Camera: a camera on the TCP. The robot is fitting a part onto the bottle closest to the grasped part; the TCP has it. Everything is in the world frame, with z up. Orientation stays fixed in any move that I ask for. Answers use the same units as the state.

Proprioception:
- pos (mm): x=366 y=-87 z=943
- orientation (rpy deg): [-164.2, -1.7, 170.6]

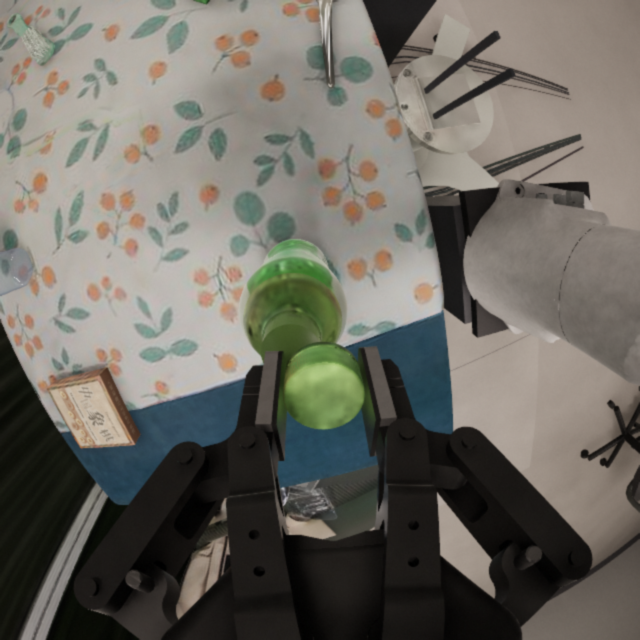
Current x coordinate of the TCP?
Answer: 366 mm
